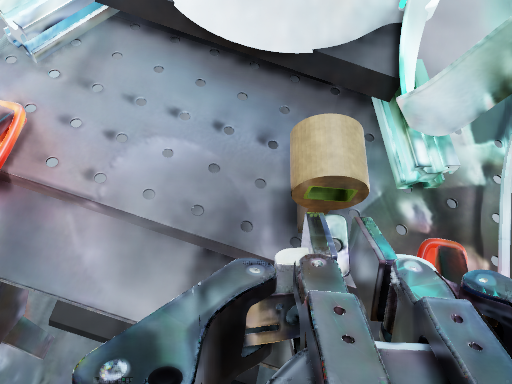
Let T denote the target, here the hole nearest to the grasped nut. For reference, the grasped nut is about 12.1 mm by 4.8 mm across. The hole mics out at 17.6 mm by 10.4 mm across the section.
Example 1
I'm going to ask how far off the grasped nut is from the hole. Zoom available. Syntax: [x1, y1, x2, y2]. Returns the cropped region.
[270, 160, 370, 260]
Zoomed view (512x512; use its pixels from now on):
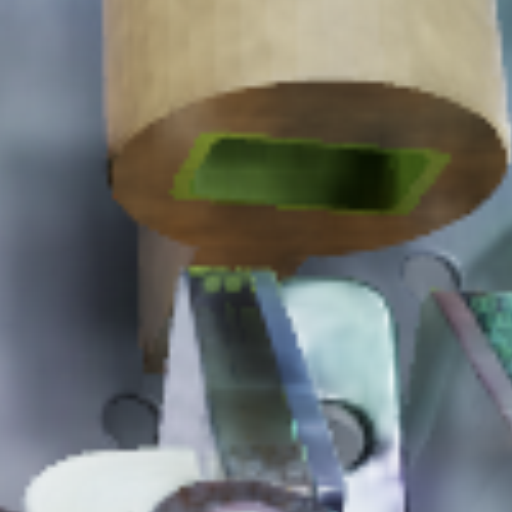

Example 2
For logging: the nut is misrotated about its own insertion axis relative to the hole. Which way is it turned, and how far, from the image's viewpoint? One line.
counterclockwise 14 degrees

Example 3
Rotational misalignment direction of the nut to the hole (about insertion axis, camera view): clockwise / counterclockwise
counterclockwise

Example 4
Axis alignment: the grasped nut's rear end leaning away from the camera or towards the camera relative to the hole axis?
away

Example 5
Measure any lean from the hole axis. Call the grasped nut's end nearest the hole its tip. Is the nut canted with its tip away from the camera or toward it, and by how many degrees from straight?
Tip toward the camera, 6°

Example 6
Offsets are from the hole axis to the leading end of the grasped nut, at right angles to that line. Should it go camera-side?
Yes.

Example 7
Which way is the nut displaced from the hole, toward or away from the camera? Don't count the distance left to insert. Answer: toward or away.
away

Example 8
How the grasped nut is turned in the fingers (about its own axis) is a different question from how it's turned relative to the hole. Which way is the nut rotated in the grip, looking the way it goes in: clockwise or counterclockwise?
counterclockwise

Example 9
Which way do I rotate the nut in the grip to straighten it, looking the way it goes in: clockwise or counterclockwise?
clockwise

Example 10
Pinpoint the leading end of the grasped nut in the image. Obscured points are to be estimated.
(313, 284)

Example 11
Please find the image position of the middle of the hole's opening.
(307, 175)

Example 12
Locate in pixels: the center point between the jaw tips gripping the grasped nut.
(330, 397)

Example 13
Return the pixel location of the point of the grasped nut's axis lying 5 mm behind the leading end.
(317, 345)

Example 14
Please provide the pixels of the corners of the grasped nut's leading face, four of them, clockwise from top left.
(249, 276), (382, 273), (376, 292), (247, 295)

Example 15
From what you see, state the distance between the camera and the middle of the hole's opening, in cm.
18.2 cm

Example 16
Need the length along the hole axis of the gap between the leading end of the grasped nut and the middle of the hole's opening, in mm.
8.5 mm

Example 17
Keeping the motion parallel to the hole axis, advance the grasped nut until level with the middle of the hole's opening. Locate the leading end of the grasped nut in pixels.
(307, 188)

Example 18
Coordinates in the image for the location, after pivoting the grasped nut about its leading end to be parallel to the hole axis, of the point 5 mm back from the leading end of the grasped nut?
(317, 343)

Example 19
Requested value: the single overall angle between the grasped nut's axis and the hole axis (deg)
6 degrees
